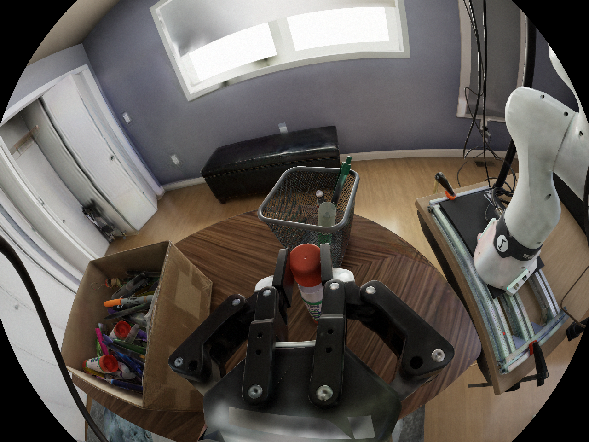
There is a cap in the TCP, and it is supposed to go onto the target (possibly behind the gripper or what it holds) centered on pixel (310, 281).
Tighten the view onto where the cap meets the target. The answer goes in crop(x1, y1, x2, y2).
crop(270, 220, 370, 320)
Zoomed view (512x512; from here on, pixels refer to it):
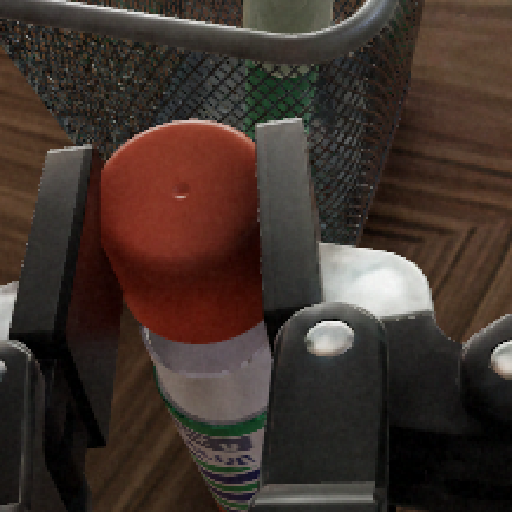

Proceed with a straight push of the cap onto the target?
No. Move the cap 1.8 mm left. Then guide it straight on.

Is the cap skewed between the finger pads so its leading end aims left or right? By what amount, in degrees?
left, 0.7°
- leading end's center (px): (205, 267)
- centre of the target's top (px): (208, 313)
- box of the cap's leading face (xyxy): [120, 196, 291, 345]
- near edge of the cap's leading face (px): (230, 340)
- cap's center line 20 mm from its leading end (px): (182, 196)
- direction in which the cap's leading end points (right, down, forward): [0.21, 0.68, 0.70]
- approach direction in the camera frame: [0.22, 0.67, 0.71]
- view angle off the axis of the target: 27.9°
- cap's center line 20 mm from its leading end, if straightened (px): (182, 198)
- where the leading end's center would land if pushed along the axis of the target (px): (219, 312)
